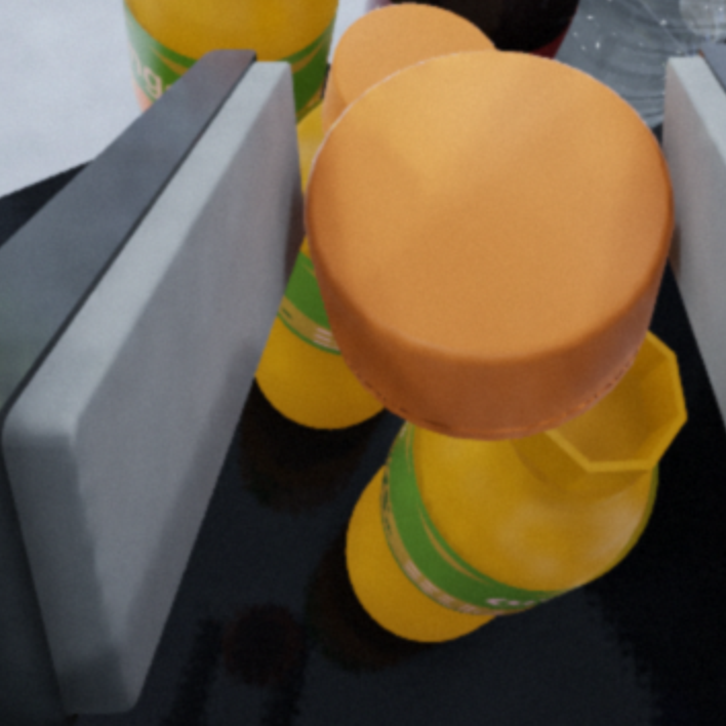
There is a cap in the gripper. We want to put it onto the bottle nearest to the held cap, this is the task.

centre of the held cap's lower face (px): (490, 279)
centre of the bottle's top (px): (608, 387)
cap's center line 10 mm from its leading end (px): (490, 229)
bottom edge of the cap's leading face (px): (487, 443)
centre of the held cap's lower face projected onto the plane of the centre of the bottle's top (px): (401, 424)
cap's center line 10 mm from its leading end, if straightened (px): (517, 237)

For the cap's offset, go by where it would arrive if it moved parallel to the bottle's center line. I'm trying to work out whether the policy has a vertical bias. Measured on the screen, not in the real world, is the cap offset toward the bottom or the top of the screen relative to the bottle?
Bottom

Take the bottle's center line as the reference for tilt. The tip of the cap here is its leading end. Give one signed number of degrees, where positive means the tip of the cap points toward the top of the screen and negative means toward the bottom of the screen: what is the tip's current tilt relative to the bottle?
-4

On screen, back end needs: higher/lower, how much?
Lower, 4°

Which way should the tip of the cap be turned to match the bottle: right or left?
Left

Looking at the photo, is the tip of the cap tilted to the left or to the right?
To the right.
